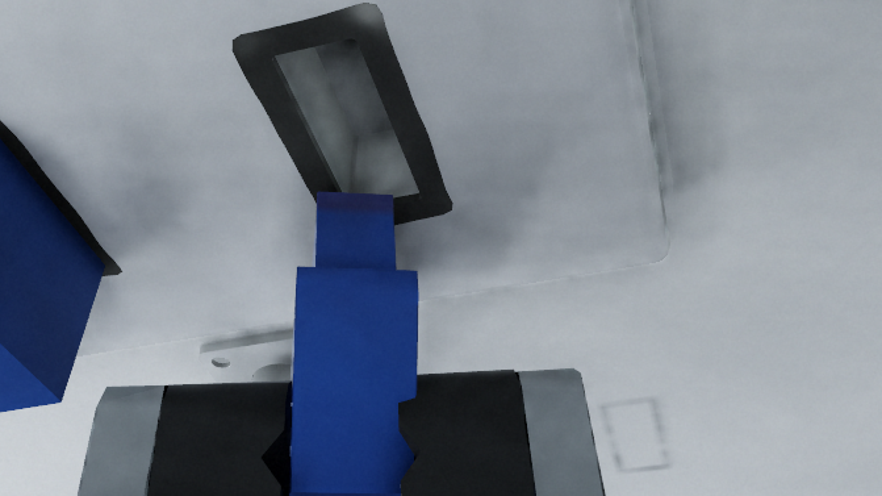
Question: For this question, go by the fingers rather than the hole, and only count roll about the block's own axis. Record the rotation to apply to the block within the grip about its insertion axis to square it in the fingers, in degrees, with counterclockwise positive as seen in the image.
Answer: +8°
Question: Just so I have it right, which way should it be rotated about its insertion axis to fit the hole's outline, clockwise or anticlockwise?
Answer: Anticlockwise
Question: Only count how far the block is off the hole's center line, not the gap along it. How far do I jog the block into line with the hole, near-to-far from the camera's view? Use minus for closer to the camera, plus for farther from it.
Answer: -13.2 mm
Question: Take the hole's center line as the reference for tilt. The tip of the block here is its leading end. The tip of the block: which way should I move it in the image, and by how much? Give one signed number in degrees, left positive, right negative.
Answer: -4°
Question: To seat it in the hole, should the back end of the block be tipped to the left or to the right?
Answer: left
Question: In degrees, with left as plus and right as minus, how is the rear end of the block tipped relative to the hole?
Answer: -4°
